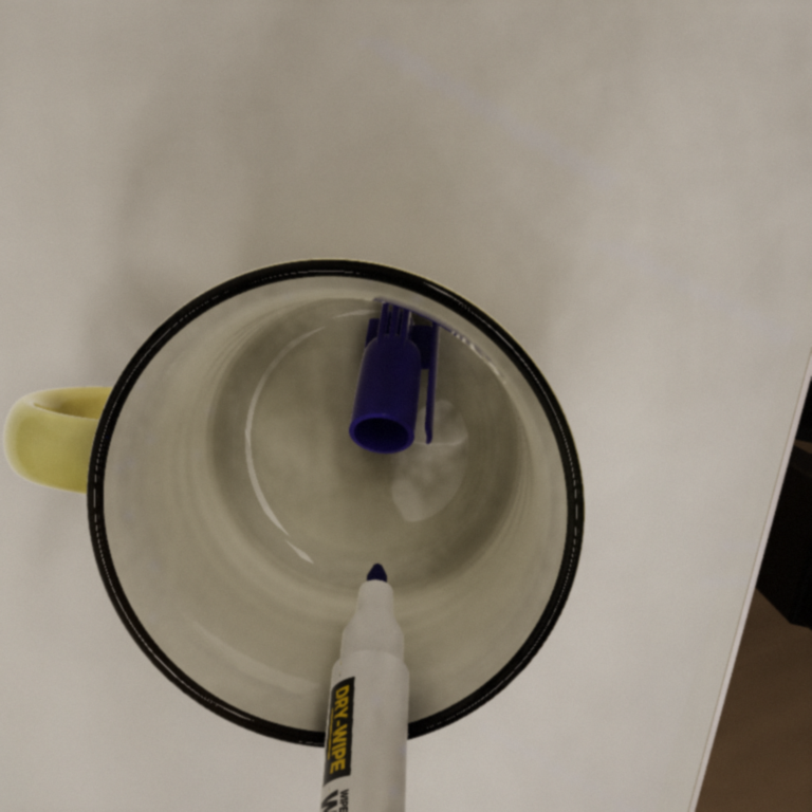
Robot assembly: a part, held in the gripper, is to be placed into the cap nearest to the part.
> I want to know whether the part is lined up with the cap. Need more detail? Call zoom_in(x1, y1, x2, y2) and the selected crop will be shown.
zoom_in(190, 300, 610, 720)
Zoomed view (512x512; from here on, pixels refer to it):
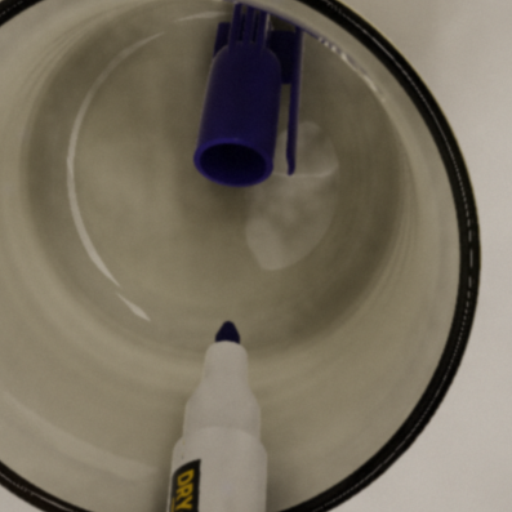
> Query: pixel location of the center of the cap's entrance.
(233,164)
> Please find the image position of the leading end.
(228,322)
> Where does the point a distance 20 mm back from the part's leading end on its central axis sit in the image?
(222,413)
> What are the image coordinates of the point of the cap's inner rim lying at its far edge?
(230,183)
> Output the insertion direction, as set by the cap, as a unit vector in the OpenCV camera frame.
[0.10, -0.78, 0.62]
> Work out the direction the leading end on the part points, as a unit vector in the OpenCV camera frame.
[0.02, -0.61, 0.79]
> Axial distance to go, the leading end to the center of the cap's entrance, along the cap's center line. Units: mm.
32.9 mm
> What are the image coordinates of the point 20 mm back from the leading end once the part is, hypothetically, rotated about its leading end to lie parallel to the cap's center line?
(214,427)
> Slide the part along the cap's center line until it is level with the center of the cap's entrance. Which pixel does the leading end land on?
(248,175)
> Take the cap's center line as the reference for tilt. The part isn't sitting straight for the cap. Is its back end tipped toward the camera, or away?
Toward
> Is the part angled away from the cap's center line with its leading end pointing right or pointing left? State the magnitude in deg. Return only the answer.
2.7° left
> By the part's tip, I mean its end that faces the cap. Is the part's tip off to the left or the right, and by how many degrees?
The left, 2.7°
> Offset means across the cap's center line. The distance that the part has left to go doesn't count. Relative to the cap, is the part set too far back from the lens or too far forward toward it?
Too far back from the lens, 3.1 mm.
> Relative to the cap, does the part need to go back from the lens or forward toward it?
Forward toward the lens, 3.1 mm.
